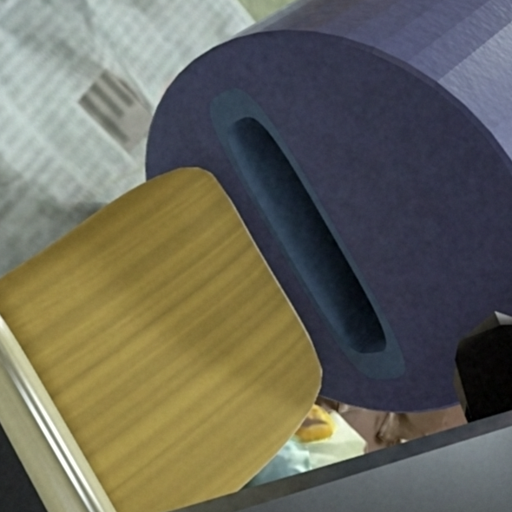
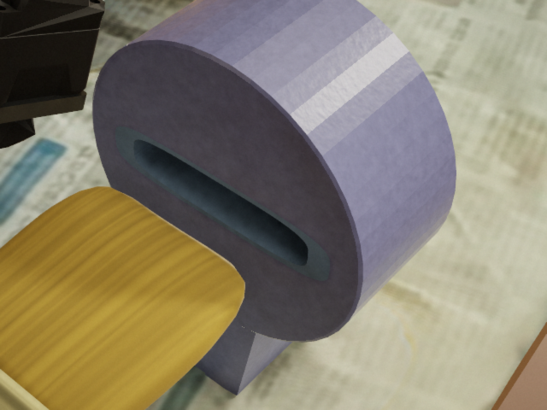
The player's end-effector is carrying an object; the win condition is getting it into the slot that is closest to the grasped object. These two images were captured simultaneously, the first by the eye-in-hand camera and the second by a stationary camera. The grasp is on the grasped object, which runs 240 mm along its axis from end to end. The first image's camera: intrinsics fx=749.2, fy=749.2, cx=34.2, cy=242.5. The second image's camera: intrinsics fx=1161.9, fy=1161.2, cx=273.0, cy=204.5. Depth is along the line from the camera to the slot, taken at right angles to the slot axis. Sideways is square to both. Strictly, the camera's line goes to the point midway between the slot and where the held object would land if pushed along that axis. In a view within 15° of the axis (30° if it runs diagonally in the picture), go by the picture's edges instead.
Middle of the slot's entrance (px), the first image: (305, 237)
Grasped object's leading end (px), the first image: (268, 269)
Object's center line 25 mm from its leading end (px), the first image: (187, 329)
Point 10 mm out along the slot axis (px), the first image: (280, 259)
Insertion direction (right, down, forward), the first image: [0.72, -0.48, 0.50]
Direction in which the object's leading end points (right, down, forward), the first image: [0.77, -0.46, 0.43]
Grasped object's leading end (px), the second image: (180, 230)
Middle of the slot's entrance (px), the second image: (217, 200)
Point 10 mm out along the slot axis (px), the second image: (191, 221)
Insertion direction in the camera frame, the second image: [0.63, -0.53, 0.57]
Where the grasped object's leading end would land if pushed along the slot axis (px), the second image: (216, 200)
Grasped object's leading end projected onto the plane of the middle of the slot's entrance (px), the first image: (305, 237)
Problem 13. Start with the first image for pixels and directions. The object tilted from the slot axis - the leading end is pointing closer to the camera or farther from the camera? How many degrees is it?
4° closer
